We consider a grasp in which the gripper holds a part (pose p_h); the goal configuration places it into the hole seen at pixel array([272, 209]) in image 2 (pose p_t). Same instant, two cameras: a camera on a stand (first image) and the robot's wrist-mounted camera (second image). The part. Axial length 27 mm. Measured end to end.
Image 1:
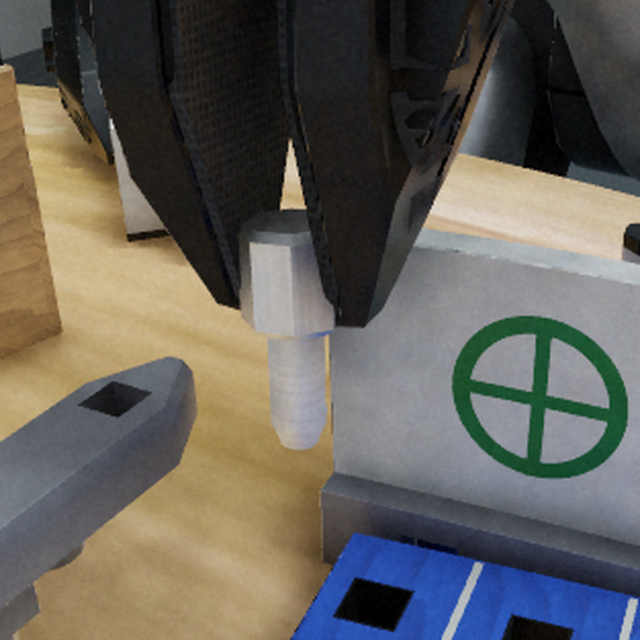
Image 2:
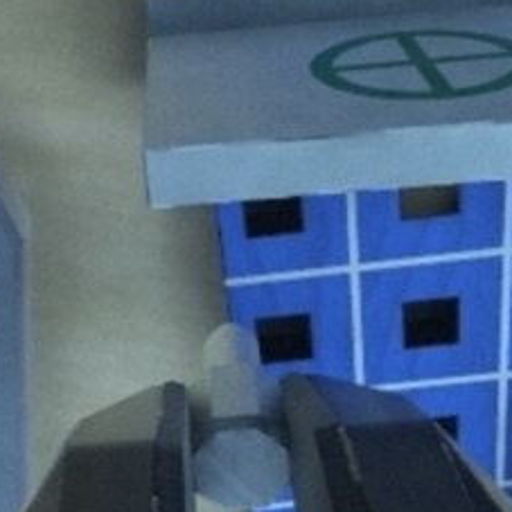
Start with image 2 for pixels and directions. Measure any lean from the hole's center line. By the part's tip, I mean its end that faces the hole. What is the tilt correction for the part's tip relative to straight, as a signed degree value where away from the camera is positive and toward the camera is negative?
-5°

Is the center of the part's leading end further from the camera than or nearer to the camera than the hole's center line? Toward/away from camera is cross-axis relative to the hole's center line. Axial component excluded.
Further

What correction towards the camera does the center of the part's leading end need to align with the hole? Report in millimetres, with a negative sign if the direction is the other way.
3
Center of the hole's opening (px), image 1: (374, 604)
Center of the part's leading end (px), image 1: (299, 442)
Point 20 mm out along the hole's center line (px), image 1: (374, 479)
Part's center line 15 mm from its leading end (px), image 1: (295, 324)
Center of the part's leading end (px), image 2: (230, 337)
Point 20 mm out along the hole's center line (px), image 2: (288, 278)
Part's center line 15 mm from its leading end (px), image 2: (235, 403)
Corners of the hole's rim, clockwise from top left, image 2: (242, 187), (298, 180), (302, 230), (247, 237)
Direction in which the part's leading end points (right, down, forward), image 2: [0.04, -0.41, 0.91]
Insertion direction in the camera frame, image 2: [0.01, -0.48, 0.88]
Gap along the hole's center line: 26 mm
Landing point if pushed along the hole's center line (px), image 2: (220, 240)
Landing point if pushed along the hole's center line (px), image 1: (308, 608)

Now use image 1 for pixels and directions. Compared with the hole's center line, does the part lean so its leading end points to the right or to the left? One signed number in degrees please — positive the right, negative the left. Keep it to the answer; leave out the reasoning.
-1
